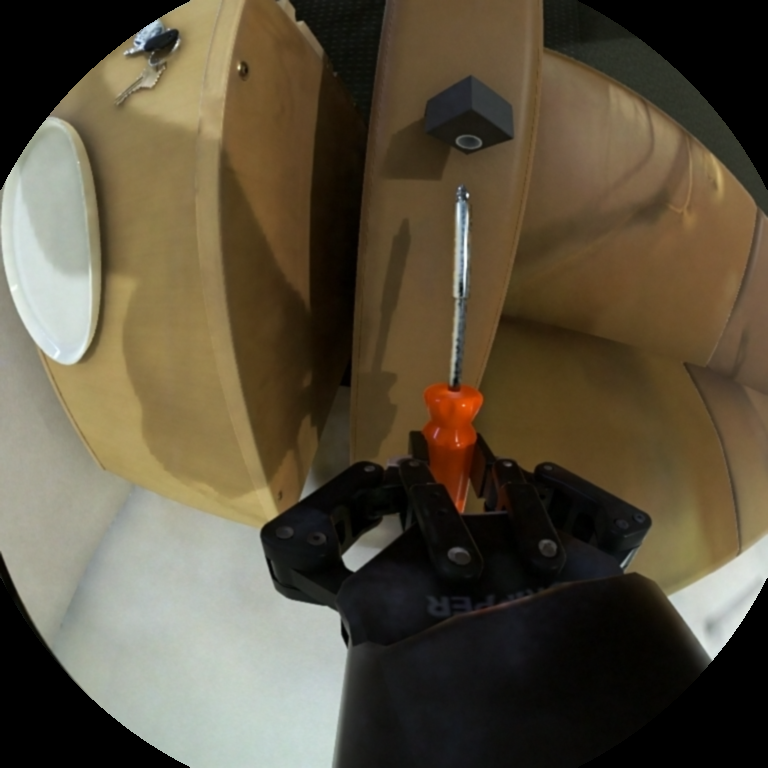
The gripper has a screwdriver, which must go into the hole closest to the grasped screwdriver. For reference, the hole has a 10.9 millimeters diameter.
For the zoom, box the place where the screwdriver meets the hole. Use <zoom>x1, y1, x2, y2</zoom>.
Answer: <zoom>380, 100, 530, 250</zoom>
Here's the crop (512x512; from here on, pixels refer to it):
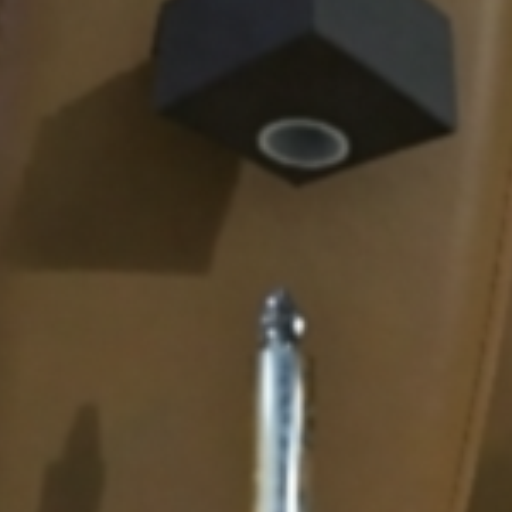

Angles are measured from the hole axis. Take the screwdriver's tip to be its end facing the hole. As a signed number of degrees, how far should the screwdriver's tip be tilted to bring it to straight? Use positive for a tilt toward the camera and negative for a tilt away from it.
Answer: -4°

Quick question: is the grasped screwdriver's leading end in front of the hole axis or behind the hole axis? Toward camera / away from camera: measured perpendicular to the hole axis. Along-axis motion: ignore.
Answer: Behind

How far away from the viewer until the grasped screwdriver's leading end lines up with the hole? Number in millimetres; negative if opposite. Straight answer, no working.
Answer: -3.3

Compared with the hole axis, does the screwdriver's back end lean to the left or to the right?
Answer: Right

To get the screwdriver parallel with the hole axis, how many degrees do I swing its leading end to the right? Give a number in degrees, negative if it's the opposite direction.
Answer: 3
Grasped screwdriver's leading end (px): (279, 287)
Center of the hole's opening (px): (303, 143)
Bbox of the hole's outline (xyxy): [265, 124, 341, 162]
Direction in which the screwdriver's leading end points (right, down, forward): [0.02, -0.95, -0.30]
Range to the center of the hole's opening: 16.5 cm
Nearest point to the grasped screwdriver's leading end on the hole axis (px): (299, 279)
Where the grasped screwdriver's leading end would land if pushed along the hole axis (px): (285, 153)
